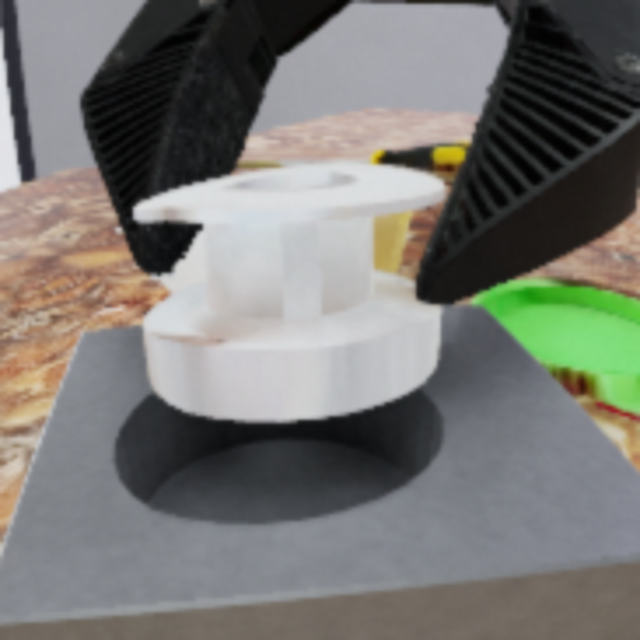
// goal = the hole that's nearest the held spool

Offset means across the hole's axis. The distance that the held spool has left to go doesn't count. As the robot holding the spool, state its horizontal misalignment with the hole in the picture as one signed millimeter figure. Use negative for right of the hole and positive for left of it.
-3.0 mm
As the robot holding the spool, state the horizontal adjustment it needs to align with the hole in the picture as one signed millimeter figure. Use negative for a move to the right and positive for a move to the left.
+3.0 mm
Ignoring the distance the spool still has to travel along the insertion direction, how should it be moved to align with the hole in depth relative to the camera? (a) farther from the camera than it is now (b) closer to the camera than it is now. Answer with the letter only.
b
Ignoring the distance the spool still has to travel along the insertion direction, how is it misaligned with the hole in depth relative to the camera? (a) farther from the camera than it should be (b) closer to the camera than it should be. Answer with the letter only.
a
